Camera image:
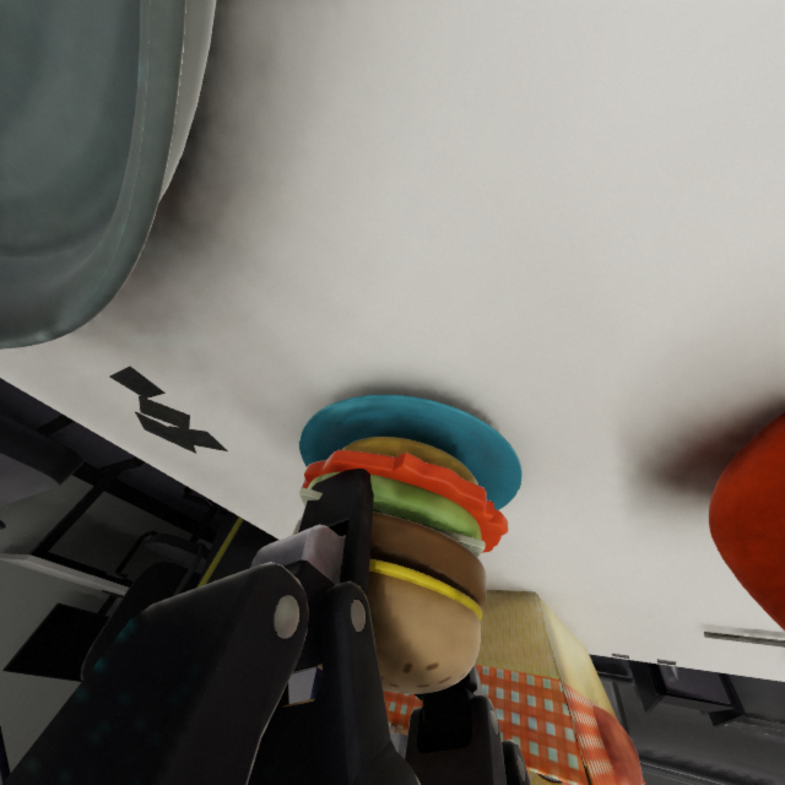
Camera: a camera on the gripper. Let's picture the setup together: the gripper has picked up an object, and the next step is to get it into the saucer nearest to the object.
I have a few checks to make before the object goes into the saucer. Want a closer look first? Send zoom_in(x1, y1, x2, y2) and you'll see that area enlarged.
zoom_in(200, 300, 590, 690)
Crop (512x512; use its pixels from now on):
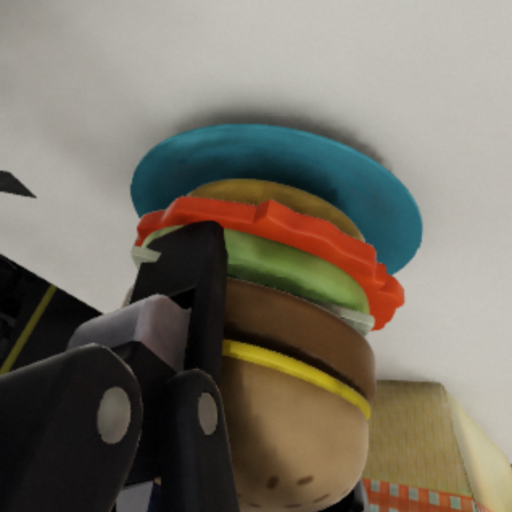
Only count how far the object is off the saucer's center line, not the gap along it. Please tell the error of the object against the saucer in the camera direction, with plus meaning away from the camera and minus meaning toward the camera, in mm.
-5 mm
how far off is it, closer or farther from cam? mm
closer, 5 mm
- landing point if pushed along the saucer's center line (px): x=271, y=222
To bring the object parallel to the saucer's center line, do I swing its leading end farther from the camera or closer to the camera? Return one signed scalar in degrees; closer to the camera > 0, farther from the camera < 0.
-1
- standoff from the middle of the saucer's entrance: 3 mm
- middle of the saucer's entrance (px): x=270, y=230
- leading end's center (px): x=269, y=231
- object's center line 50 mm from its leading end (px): x=231, y=415
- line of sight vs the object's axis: 61 degrees
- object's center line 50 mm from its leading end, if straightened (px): x=237, y=416
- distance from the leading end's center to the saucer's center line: 5 mm
